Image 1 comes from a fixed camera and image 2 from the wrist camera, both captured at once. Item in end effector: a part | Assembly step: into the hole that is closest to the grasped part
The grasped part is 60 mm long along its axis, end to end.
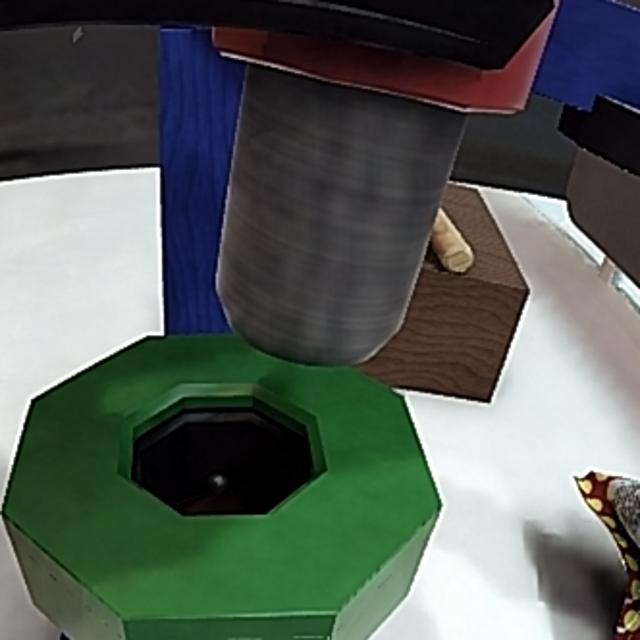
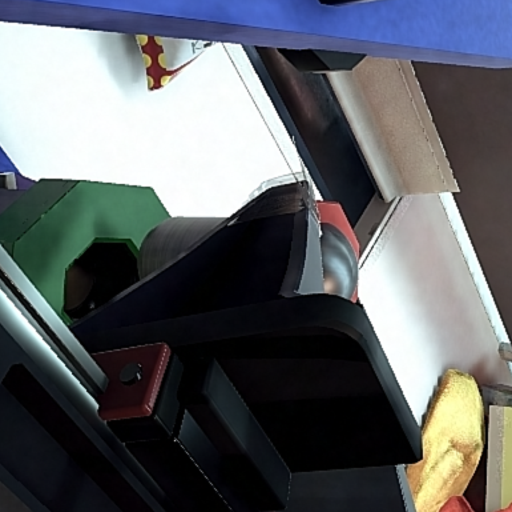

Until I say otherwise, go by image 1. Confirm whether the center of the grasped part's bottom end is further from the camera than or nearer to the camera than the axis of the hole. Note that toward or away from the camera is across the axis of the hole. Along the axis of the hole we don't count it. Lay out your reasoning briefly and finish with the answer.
Image 1: leading end at (303, 325), hole at (221, 442)
Image 2: leading end at (165, 260), hole at (108, 288)
Let g be the gap along the axis, d the offset away from image 1's camera, and s the offset to the right in image 1
s ≈ 10.3 mm
In image 1 it looks 16.4 mm out along the axis: 0.75 g + 0.66 d - 0.05 s = 16.4
In image 2 it looks 13.1 mm out along the axis: 0.6 g - 0.62 d + 0.5 s = 13.1
Solving: g = 18.3 mm, d = 4.9 mm
=> further
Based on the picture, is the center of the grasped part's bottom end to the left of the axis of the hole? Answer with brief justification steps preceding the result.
Leading end at (303, 325), hole at (221, 442)
Gap along the axis ≈ 18.3 mm
Pushed straight in, it lands at (291, 426)
Its miss has a component of 68.4 px to the right
Scale that way ≈ 6.65 px/mm
Offset = 68.4 / 6.65 = 10.3 mm
=> no
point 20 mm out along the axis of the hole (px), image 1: (225, 327)
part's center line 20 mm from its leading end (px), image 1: (334, 191)
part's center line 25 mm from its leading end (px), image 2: (232, 265)
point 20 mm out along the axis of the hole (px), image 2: (151, 299)
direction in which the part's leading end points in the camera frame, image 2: [-0.78, 0.03, 0.63]
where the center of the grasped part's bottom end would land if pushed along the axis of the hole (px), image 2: (125, 253)
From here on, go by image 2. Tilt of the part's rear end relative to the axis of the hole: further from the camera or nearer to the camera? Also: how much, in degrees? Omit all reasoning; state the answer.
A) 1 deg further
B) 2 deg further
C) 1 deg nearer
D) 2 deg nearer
B
